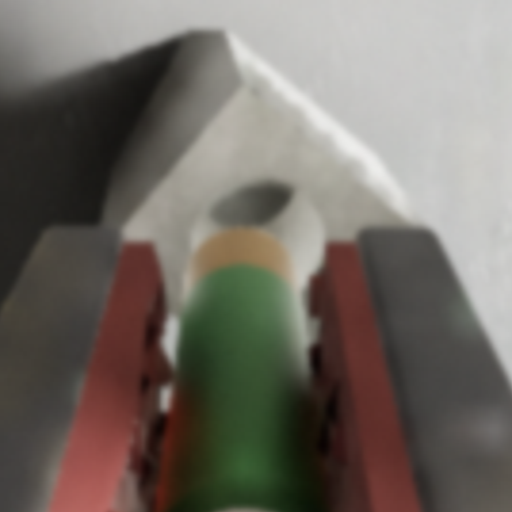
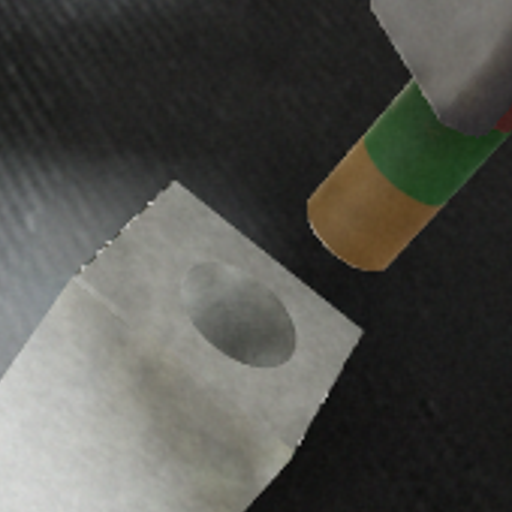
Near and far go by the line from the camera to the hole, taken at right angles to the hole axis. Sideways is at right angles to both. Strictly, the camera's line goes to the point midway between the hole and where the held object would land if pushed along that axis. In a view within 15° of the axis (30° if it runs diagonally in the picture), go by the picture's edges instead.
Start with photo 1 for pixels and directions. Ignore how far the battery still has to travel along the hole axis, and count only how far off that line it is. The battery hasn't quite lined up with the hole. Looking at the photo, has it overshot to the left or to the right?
It has overshot to the left.
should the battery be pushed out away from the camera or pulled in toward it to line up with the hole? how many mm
pushed out away from the camera, 3 mm
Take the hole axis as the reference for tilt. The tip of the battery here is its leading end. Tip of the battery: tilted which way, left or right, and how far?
3.2° to the right
